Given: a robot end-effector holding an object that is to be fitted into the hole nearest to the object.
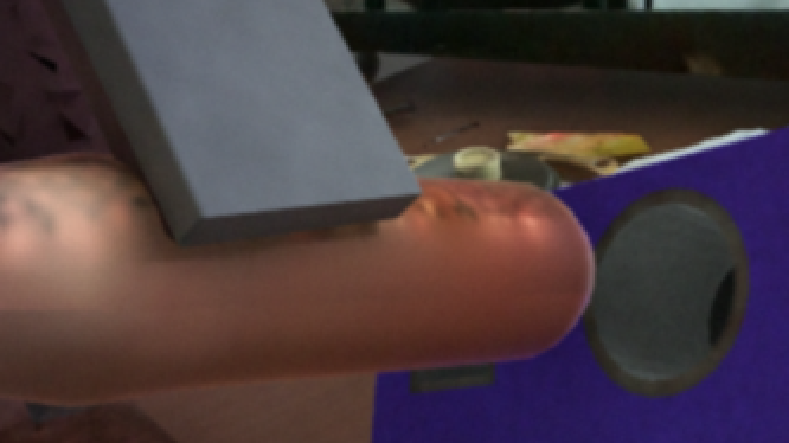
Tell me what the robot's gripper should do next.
Tilt the object's back end 11 degrees toward the top of the picture and 6 degrees away from the viewer, pivoting on its leading end. Then slide it straight in.
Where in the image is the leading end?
(554, 268)
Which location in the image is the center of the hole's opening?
(660, 290)
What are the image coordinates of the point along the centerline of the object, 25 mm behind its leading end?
(371, 275)
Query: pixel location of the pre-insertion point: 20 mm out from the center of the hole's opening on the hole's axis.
(544, 257)
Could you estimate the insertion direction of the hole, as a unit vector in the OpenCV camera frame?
[0.67, 0.25, 0.70]
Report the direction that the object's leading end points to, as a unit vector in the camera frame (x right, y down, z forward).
[0.64, 0.04, 0.77]
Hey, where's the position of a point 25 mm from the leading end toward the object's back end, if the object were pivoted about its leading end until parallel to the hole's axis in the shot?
(366, 217)
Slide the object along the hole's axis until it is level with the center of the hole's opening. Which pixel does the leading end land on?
(659, 297)
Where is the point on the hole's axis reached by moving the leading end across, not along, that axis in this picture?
(555, 260)
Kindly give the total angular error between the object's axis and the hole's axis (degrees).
13
